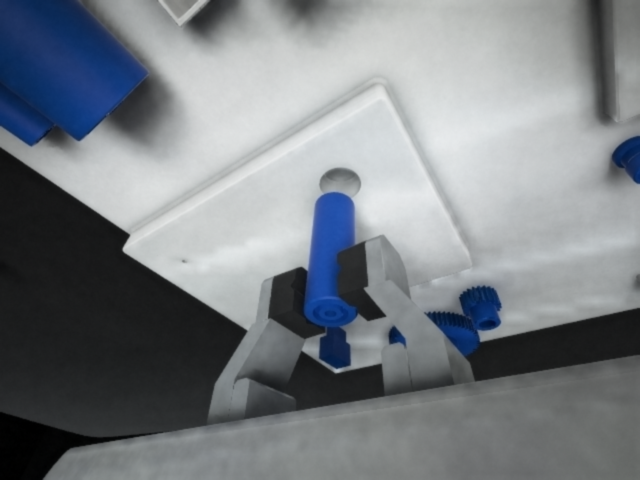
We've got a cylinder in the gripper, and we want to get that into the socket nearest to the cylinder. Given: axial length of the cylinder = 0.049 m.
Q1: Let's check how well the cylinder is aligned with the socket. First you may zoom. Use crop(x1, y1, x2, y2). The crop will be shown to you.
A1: crop(220, 120, 480, 380)
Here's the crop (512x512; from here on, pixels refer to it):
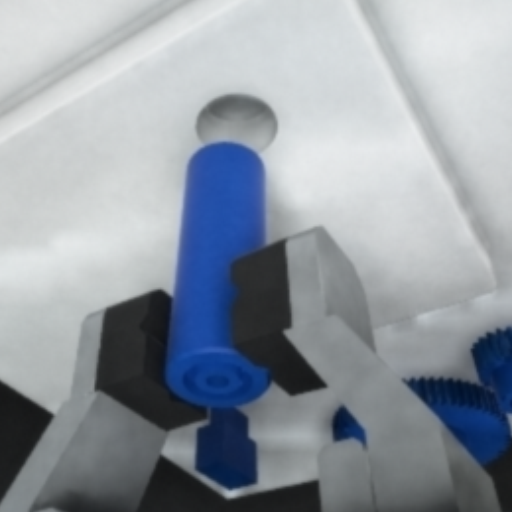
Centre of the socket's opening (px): [236, 128]
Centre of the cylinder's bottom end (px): [225, 172]
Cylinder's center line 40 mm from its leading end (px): [219, 332]
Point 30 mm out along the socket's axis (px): [236, 232]
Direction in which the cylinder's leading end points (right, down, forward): [0.06, -0.71, 0.70]
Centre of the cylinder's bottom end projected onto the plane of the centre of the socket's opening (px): [226, 143]
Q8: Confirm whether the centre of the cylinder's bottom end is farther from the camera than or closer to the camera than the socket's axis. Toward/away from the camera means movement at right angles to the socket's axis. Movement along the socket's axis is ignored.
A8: Farther
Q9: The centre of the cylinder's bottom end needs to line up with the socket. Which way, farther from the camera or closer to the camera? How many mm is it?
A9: Closer, 4.0 mm
